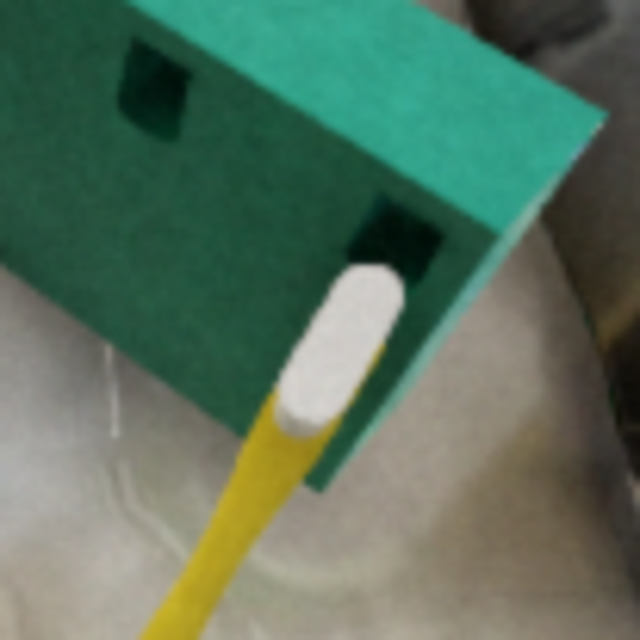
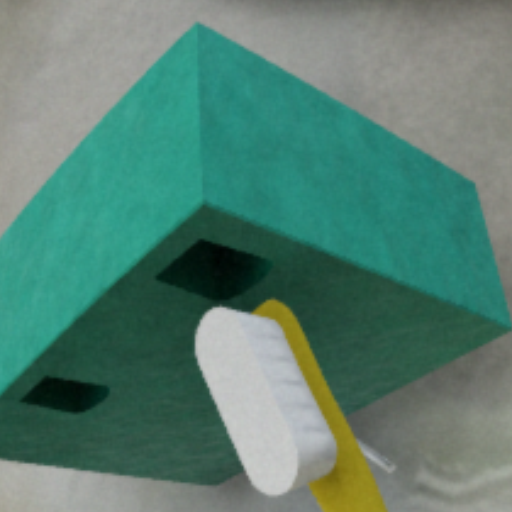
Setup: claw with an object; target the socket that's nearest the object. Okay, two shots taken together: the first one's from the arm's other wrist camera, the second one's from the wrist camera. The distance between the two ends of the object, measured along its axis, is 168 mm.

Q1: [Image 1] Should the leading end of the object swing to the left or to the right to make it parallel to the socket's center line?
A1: right
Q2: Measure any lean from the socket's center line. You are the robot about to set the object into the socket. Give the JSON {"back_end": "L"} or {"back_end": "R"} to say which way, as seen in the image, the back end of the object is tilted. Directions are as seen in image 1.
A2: {"back_end": "R"}
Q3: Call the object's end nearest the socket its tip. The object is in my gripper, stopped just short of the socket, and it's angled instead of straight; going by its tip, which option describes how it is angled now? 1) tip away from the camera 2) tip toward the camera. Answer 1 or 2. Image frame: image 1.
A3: 2
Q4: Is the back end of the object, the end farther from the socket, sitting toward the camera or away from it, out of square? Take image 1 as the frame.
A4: Away from it
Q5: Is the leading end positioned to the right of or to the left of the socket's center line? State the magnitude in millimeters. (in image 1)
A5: 2 mm right
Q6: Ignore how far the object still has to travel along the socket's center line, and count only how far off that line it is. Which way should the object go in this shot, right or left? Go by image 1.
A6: It should go left.
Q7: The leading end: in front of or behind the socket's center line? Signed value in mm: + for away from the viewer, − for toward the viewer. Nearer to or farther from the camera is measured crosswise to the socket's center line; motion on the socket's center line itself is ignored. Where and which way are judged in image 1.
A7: 1
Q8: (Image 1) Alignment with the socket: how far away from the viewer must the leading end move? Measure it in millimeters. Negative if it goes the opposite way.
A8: -1
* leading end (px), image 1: [374, 287]
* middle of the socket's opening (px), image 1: [391, 249]
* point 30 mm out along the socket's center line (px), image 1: [293, 352]
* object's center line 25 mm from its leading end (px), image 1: [303, 408]
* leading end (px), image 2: [236, 310]
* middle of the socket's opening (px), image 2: [216, 272]
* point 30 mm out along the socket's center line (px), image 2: [236, 451]
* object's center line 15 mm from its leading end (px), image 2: [274, 394]
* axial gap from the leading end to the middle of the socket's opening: 8 mm
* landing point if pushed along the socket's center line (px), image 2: [232, 269]
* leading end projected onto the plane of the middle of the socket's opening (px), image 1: [398, 263]
